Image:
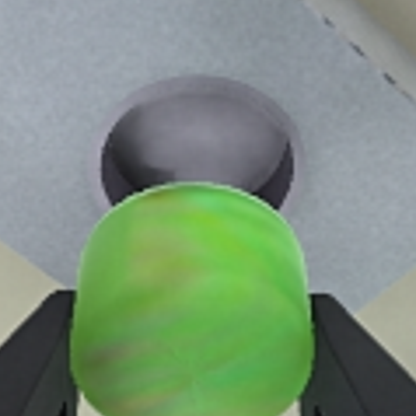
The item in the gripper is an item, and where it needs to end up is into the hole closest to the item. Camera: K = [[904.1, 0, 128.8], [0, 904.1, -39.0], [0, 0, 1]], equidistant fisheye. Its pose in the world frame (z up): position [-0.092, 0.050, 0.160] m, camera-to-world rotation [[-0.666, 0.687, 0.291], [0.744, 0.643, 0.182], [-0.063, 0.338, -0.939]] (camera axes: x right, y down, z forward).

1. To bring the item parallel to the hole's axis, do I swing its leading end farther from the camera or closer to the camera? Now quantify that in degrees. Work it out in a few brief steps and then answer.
Leading end at [191, 270]
10 mm back along its center line: [191, 321]
If it were straight, that would be at [191, 319]
The difference has a component of 1.4 px farther from the camera
At about 5.74 px/mm, that's 1.4 / 5.74 = 0.2 mm
Its tail end leans asin(0.2 / 10) = 1° that way, so its leading end points closer to the camera
Answer: 1 deg farther
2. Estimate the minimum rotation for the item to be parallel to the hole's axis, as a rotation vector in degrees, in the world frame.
[1, -1, 0]
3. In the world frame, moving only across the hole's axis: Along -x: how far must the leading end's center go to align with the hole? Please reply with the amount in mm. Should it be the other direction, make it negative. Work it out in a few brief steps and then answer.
Move right ≈ 0.7 mm, along [-0.69, 0.72, 0.00]
Move farther from the camera ≈ 2.0 mm, along [0.72, 0.69, 0.00]
x: 0.7 × -0.69 + 2.0 × 0.72 = 1.0 mm
Answer: -1.0
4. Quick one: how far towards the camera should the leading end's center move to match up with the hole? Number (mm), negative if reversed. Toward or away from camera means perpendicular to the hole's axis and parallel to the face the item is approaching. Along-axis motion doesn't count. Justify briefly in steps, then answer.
Leading end at [191, 270], hole at [197, 172]
Gap along the axis ≈ 27.7 mm
Pushed straight in, it lands at [192, 161]
Its miss has a component of 10.3 px closer to the camera
Scale that way ≈ 5.18 px/mm
Offset = 10.3 / 5.18 = 2.0 mm
Answer: -2.0
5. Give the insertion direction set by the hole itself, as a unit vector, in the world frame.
[0.00, 0.00, -1.00]
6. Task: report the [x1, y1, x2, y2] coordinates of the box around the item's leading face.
[81, 180, 303, 347]
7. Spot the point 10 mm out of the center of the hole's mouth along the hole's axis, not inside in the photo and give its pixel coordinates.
[197, 207]
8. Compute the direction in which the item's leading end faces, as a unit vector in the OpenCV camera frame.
[0.06, -0.36, 0.93]
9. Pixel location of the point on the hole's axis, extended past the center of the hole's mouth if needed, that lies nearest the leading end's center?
[197, 281]
